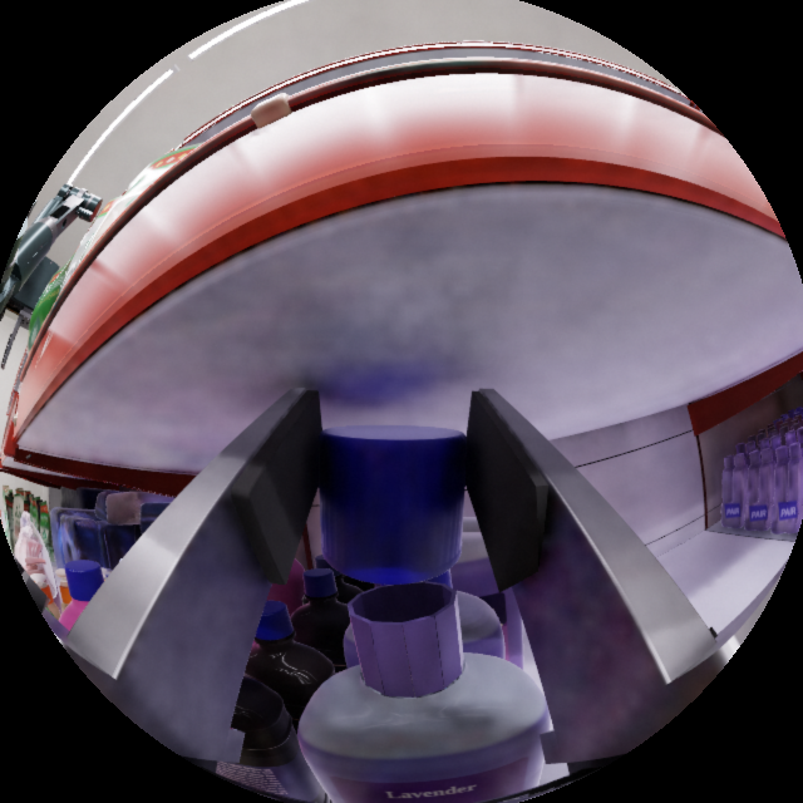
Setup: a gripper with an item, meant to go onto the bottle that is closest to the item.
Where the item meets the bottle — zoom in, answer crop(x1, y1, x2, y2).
crop(230, 330, 570, 670)
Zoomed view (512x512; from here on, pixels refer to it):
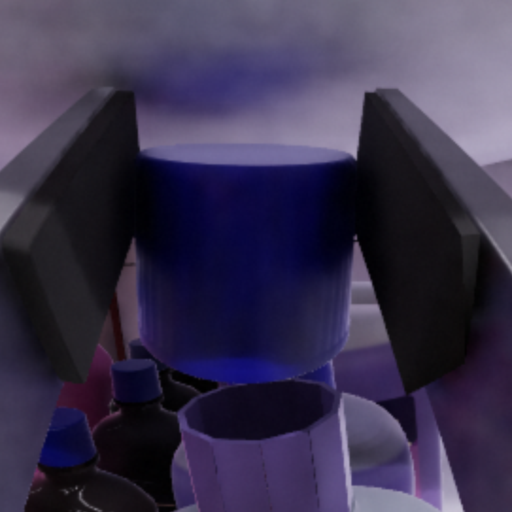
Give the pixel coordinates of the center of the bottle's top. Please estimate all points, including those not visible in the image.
[258, 406]
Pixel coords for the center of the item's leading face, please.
[243, 324]
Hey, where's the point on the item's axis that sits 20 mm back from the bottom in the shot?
[244, 224]
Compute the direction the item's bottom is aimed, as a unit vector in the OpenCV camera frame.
[-0.02, 1.00, 0.00]
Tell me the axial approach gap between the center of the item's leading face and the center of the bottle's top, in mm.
19.0
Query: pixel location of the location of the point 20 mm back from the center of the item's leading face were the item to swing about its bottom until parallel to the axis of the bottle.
[230, 221]
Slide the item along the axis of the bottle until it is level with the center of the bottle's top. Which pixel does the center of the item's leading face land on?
[256, 413]
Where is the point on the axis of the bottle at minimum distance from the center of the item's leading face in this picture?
[246, 320]
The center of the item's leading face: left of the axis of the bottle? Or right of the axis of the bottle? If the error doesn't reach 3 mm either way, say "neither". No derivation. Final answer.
neither
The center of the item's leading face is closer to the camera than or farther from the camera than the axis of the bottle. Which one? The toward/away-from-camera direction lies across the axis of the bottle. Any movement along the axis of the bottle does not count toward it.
Closer
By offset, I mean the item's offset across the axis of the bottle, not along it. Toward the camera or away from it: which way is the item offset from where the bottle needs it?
Toward
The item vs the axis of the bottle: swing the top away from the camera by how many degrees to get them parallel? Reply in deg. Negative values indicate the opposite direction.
+16
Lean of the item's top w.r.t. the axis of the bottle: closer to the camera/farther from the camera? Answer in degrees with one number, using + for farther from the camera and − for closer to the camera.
-16
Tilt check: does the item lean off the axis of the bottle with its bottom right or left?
Left
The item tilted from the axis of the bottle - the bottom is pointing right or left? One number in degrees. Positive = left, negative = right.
+7
